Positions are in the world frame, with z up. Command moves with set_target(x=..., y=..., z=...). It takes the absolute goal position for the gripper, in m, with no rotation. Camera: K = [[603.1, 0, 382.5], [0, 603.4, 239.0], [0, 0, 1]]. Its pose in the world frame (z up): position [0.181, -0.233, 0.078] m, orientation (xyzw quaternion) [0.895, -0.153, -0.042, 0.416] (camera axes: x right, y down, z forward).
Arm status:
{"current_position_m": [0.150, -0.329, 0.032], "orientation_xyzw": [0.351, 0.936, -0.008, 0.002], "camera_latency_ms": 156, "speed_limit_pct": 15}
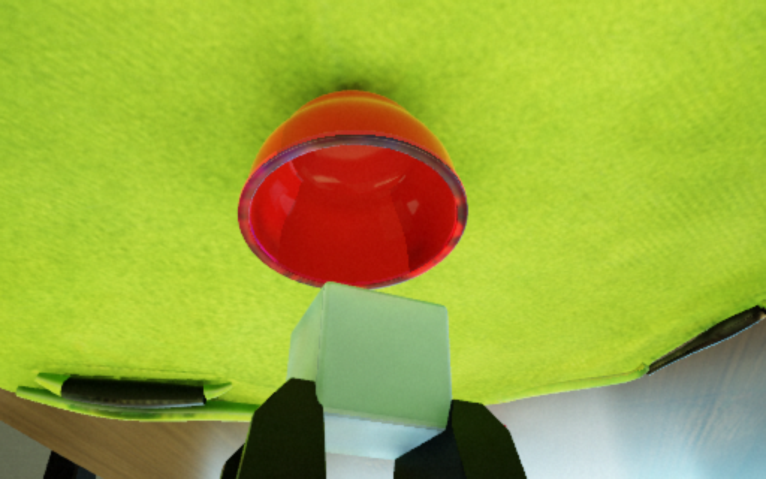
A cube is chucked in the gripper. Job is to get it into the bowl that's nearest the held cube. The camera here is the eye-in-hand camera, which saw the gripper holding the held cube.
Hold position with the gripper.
set_target(x=0.150, y=-0.329, z=0.032)
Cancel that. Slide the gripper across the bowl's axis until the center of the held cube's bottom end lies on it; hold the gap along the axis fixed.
set_target(x=0.151, y=-0.322, z=0.032)
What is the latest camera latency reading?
156 ms
